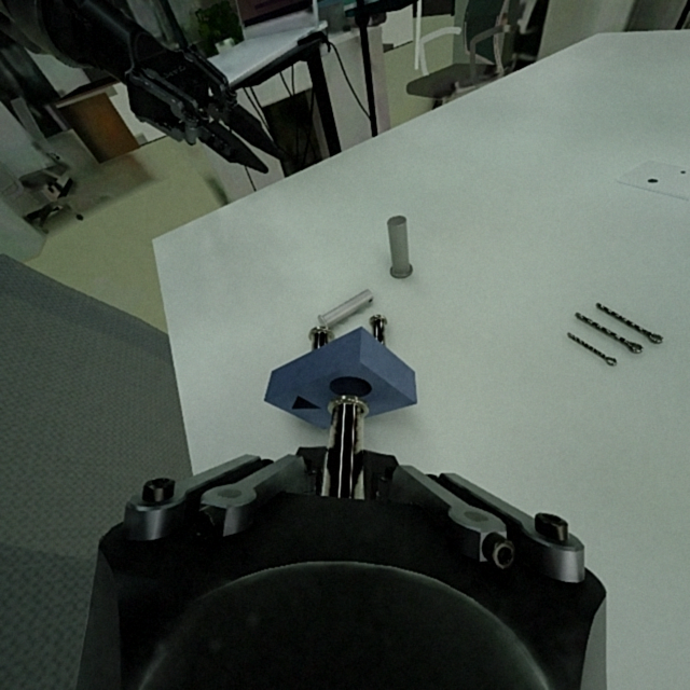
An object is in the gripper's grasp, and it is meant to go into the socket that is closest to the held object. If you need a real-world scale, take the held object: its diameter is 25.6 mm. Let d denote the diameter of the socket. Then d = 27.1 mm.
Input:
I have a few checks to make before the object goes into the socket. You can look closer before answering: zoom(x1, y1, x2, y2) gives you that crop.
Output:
zoom(240, 320, 460, 540)
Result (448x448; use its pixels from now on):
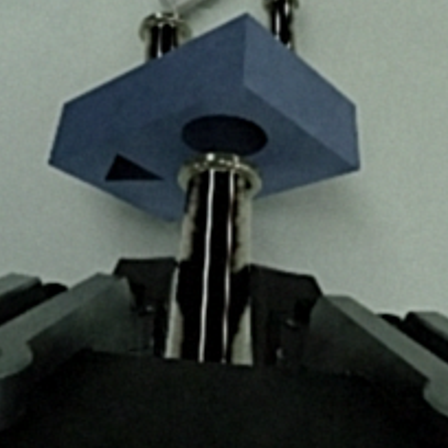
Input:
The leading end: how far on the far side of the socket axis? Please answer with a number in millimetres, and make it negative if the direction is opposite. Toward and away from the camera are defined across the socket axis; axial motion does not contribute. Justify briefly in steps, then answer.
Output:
Leading end at (220, 173), socket at (223, 137)
Gap along the axis ≈ 9.2 mm
Pushed straight in, it lands at (222, 147)
Its miss has a component of 9.4 px away from the camera
Scale that way ≈ 1.54 px/mm
Offset = 9.4 / 1.54 = 6.1 mm
So: +6.1
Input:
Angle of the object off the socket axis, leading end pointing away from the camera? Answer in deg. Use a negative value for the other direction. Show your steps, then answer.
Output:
If it were straight, the object would be seen about 64° from end-on
It's seen about 59° from end-on
Its rear end leans 64 - 59 = 5° towards the camera, so its leading end points away from the camera
So: +5
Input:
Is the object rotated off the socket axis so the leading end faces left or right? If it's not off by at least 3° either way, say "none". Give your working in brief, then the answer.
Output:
Leading end at (220, 173)
50 mm back along its center line: (208, 343)
If it were straight, that would be at (207, 348)
The difference has a component of 1.2 px right
At about 3.87 px/mm, that's 1.2 / 3.87 = 0.3 mm
Its rear end leans asin(0.3 / 50) = 0° that way
So: none
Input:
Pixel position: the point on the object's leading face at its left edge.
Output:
(179, 170)
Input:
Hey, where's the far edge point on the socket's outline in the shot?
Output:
(222, 158)
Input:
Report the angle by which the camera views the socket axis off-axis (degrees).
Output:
61
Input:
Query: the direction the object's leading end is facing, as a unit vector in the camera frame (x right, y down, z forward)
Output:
[0.07, -0.74, 0.67]
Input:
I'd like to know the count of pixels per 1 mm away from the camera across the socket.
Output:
1.6
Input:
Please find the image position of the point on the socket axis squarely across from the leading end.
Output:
(221, 164)
